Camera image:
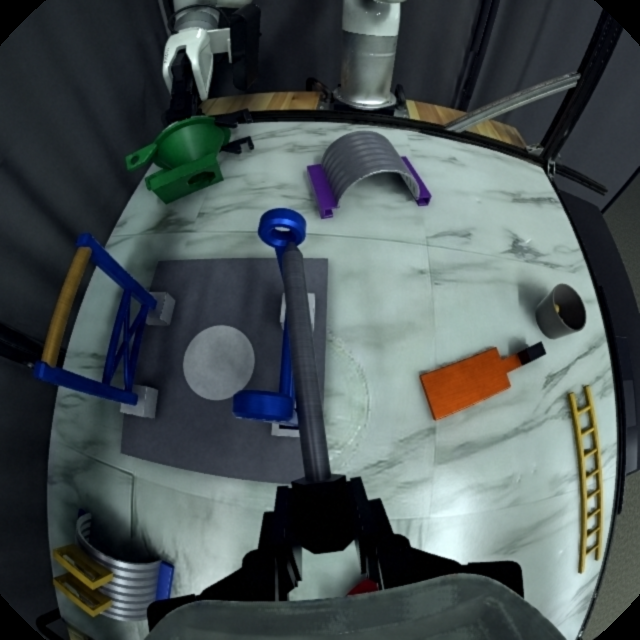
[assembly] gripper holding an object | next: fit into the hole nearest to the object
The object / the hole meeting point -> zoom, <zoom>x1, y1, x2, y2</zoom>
<zoom>230, 200, 330, 300</zoom>
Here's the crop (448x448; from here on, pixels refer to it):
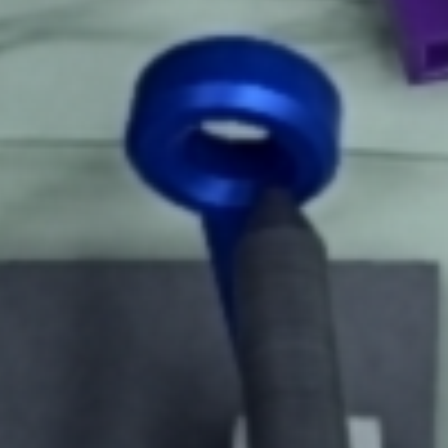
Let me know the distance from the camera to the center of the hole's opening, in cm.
17.0 cm
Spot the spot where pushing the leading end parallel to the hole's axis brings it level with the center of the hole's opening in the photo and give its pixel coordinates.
(275, 179)
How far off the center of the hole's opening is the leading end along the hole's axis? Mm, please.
3 mm
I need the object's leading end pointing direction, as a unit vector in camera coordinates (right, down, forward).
[-0.13, -0.93, 0.35]
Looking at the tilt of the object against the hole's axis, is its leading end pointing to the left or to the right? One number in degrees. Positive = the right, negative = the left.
-9
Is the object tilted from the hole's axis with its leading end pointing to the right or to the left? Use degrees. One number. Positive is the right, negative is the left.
-9
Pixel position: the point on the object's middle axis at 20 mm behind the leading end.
(286, 326)
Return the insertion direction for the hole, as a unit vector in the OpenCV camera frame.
[0.04, -0.93, 0.37]
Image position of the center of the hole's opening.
(229, 166)
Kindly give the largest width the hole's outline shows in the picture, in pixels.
127 px
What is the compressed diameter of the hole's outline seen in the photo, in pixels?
77 px
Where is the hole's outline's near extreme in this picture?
(233, 125)
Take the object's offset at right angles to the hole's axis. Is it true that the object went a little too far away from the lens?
Yes
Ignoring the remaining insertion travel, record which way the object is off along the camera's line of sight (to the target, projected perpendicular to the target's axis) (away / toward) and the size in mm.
Away, 2 mm
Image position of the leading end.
(273, 194)
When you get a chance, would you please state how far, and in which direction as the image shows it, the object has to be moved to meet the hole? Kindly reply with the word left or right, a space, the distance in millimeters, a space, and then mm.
left 6 mm
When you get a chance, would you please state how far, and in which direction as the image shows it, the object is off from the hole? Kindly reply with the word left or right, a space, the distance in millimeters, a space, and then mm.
right 6 mm
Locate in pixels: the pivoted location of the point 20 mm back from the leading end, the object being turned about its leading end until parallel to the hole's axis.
(259, 326)
